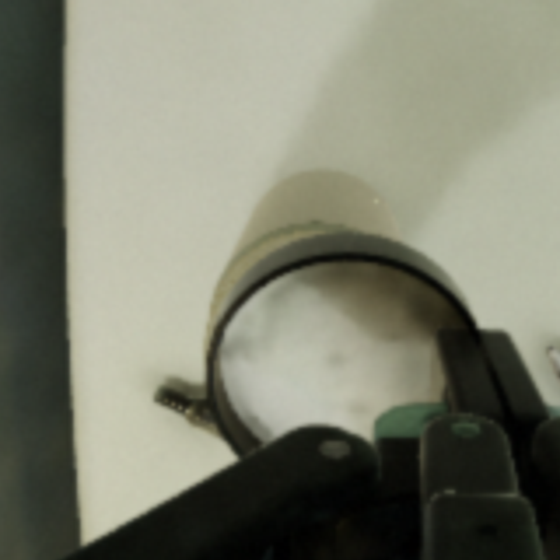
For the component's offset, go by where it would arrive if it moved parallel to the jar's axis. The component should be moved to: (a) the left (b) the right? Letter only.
a
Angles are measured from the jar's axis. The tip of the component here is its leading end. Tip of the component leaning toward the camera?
Yes
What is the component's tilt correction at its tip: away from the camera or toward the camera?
The tip needs 5° away from the camera.
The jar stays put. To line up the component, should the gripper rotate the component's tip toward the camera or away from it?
Rotate the tip 5° away from the camera.
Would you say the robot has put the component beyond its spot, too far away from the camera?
No
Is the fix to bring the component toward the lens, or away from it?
Away from the lens, 1.9 mm.
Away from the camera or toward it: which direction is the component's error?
Toward the camera.
